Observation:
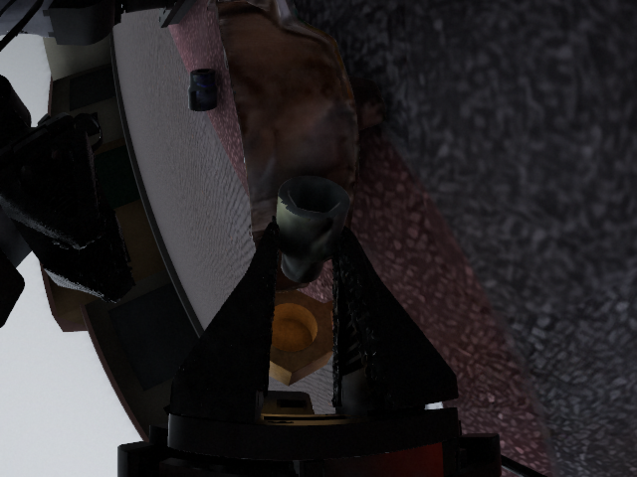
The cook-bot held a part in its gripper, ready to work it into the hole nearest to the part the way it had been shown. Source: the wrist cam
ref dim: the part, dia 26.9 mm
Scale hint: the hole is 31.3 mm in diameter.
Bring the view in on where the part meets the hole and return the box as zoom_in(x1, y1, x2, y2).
zoom_in(180, 170, 400, 390)
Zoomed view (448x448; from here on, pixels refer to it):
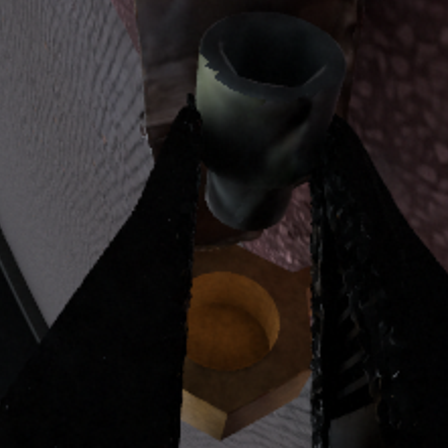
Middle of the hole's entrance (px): (224, 319)
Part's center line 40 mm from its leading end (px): (272, 61)
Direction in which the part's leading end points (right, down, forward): [-0.15, 0.70, 0.70]
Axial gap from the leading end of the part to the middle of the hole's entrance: 4.3 cm
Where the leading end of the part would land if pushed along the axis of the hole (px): (231, 290)
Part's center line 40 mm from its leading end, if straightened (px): (272, 63)

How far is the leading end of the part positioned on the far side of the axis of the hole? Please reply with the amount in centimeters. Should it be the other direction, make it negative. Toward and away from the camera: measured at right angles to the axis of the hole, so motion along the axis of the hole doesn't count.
+1.0

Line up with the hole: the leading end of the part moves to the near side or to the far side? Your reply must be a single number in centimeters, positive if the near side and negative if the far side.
+1.0
